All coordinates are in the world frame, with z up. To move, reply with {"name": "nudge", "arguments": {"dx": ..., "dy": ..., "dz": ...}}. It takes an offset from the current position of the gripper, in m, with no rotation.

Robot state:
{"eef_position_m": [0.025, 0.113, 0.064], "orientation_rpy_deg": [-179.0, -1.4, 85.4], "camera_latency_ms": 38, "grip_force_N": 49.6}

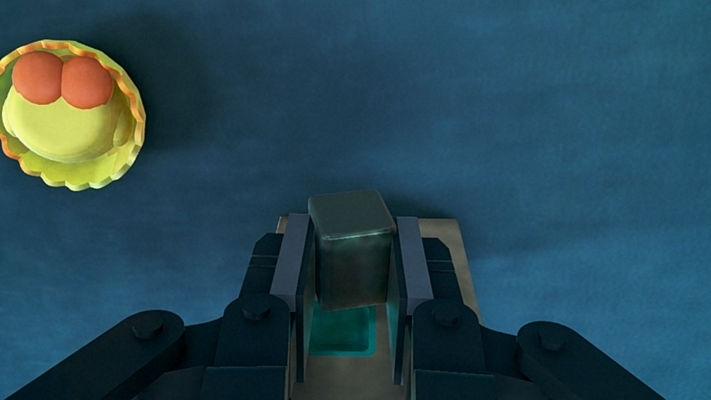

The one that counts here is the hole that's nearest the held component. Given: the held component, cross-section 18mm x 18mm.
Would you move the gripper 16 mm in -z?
{"name": "nudge", "arguments": {"dx": 0.000, "dy": 0.000, "dz": -0.016}}
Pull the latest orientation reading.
[-179.0, -1.4, 85.4]
